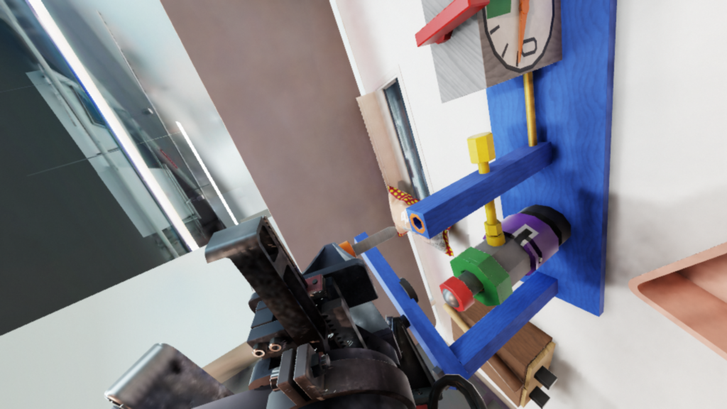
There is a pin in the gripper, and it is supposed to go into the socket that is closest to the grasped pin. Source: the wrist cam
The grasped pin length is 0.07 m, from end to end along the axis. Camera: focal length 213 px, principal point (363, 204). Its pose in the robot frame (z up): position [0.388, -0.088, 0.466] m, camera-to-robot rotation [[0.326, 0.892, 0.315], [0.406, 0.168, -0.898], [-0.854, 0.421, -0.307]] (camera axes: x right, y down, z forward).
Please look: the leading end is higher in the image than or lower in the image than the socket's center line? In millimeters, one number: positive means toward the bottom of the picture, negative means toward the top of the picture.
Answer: -5
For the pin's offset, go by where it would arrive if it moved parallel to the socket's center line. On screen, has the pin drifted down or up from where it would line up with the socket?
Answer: Up
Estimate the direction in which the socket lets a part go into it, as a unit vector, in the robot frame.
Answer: [0.00, 0.00, -1.00]
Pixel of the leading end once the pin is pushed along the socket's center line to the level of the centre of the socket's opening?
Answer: (413, 219)
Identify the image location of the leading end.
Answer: (395, 229)
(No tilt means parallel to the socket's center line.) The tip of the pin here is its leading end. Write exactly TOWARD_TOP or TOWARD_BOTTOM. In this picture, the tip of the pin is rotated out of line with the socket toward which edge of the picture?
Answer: TOWARD_BOTTOM
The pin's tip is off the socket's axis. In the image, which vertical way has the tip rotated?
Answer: Down
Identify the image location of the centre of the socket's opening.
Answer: (417, 223)
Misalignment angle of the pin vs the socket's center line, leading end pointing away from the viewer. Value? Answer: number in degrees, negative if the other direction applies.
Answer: -1.9
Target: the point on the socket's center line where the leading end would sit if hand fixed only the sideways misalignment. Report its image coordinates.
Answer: (398, 233)
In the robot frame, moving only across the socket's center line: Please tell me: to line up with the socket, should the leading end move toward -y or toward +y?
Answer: +y
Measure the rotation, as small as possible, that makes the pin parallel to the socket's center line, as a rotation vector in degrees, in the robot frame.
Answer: [-3, 1, 0]
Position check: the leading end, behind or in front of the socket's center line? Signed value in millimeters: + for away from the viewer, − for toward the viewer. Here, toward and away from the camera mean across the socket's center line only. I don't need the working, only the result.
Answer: 2
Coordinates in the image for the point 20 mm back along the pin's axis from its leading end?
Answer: (376, 239)
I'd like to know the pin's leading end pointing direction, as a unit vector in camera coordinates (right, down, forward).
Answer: [0.88, -0.40, 0.27]
